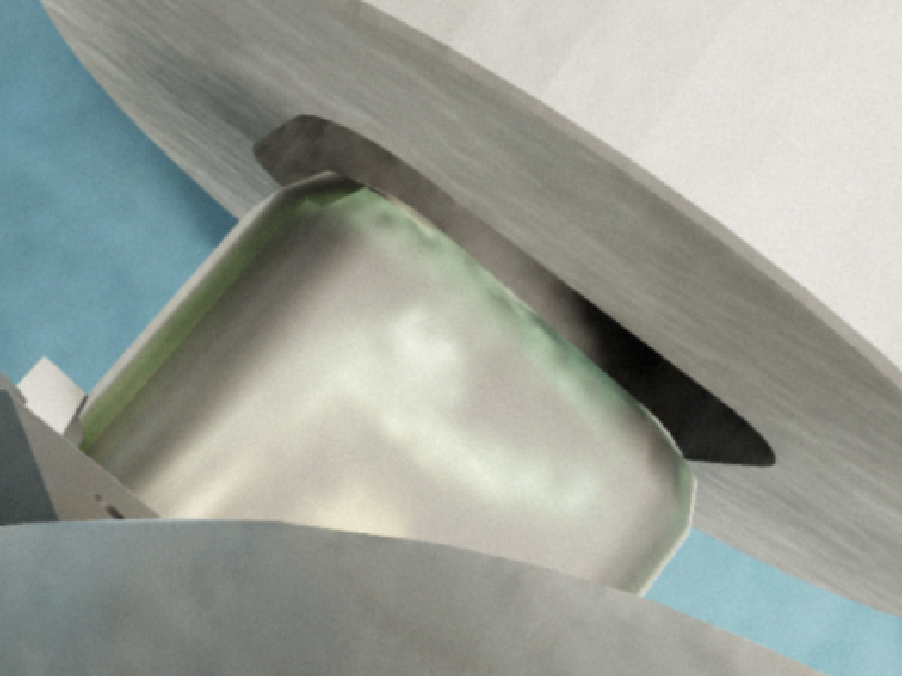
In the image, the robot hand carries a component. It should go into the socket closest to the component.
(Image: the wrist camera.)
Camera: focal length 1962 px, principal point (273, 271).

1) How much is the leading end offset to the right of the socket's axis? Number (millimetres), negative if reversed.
0.6
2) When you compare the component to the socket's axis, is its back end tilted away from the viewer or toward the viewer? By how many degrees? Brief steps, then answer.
If it were straight, the component would be seen about 78° from end-on
It's seen about 78° from end-on
Its back end leans 78 - 78 = 0°
Final answer: 0 degrees
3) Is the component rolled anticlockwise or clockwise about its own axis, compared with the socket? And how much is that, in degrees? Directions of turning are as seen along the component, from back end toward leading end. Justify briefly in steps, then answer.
Across its leading end, its midline runs from (313, 172) to (665, 476)
Matched to the socket, that would run from (315, 171) to (662, 475)
So it's rolled about 2° anticlockwise
Final answer: 2 degrees anticlockwise
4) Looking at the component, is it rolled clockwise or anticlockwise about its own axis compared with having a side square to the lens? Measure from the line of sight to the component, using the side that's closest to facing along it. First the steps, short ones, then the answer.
Across its leading end, its midline runs from (313, 172) to (665, 476)
Square to the camera, that would run from (308, 180) to (677, 474)
So it's rolled about 10° clockwise
Final answer: clockwise
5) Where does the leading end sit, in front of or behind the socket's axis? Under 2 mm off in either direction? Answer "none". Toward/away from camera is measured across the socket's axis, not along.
in front
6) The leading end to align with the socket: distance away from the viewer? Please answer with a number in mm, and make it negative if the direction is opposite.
3.8
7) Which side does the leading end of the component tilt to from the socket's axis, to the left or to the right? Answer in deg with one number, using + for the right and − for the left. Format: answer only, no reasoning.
4
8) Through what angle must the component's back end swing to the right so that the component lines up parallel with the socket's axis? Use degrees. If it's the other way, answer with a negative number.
4
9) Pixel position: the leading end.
(491, 325)
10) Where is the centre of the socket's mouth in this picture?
(501, 299)
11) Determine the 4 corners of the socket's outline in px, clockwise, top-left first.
(237, 154), (321, 98), (816, 472), (641, 456)
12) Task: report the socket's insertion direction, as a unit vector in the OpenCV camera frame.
[0.57, -0.81, 0.16]
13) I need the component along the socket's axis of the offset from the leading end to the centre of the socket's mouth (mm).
3.4
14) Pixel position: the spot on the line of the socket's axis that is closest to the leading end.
(481, 329)
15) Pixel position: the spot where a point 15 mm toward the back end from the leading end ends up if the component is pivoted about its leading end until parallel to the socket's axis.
(397, 463)
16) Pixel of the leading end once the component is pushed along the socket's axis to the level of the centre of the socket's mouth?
(511, 295)
